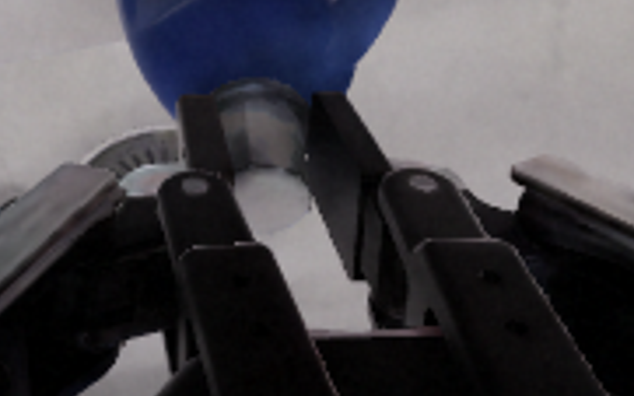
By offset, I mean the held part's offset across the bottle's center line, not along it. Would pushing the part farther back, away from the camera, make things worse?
Yes
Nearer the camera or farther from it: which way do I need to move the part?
Nearer the camera.
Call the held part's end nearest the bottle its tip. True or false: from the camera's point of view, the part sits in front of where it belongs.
False
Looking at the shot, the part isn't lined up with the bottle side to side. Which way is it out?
Left
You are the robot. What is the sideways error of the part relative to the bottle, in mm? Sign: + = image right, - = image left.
-1.8 mm
